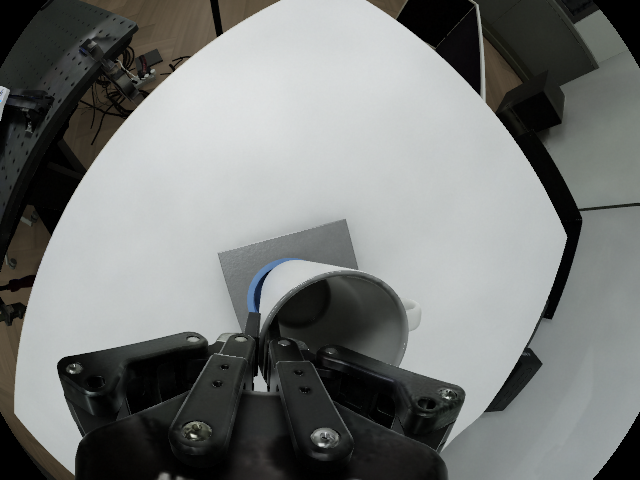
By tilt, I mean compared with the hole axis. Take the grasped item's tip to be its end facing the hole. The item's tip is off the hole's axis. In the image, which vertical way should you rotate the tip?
Down

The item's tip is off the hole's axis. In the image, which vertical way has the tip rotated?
Up

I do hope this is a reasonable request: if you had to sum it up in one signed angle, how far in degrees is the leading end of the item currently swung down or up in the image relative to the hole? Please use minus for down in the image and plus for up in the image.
+2°

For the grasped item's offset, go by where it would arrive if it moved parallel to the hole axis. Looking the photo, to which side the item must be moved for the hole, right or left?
Left

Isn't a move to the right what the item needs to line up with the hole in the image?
No

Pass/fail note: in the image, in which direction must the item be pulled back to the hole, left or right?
Left

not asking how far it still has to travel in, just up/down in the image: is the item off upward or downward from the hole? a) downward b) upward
b

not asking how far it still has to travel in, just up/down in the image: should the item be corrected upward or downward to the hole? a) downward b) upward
a

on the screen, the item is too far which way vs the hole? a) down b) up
b

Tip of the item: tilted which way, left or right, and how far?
4° to the left

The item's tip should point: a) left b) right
b

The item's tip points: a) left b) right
a
